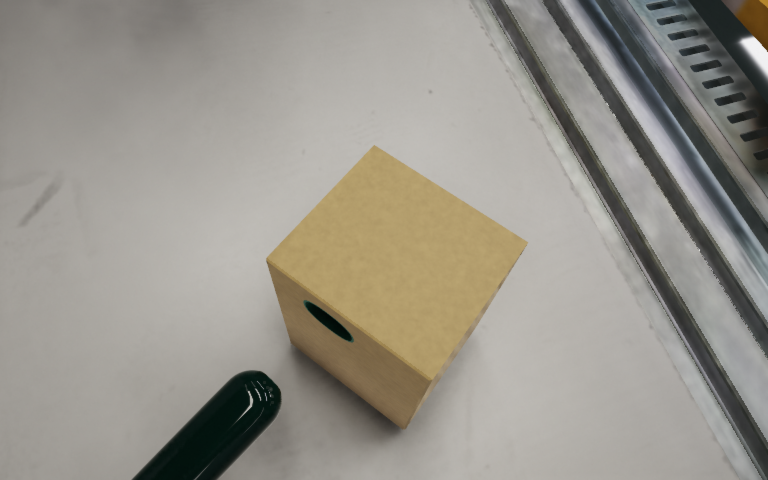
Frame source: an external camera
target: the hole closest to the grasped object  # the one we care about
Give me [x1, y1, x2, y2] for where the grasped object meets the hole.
[120, 160, 440, 480]
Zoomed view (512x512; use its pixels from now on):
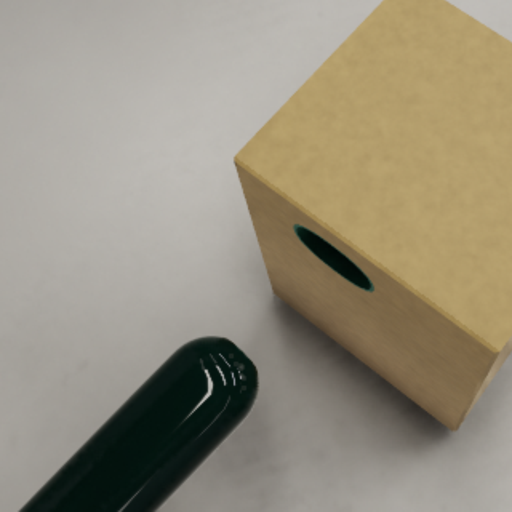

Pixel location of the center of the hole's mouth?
(333, 258)

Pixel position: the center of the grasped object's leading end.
(243, 351)

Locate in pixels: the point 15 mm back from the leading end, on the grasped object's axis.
(165, 430)

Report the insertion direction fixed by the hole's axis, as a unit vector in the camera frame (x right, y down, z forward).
[0.59, -0.70, 0.40]

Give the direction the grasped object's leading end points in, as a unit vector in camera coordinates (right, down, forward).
[0.66, -0.66, 0.35]

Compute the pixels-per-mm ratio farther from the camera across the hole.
1.5

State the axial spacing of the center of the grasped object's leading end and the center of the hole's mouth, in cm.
2.00

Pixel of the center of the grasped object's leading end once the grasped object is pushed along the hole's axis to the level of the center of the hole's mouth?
(329, 249)

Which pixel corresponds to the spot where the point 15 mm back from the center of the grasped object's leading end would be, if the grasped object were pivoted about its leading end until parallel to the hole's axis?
(171, 435)

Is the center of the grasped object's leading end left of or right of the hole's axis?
left

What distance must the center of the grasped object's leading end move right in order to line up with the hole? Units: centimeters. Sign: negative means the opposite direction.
0.14

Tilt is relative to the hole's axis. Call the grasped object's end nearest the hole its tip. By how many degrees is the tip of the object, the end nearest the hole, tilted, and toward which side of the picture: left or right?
4° to the right

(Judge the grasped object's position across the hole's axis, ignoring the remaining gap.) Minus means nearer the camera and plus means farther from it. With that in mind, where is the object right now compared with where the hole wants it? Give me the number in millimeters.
-2.7 mm

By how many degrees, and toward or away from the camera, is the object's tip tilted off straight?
3 degrees, toward the camera.

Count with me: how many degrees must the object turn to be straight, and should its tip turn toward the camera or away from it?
3 degrees, away from the camera.
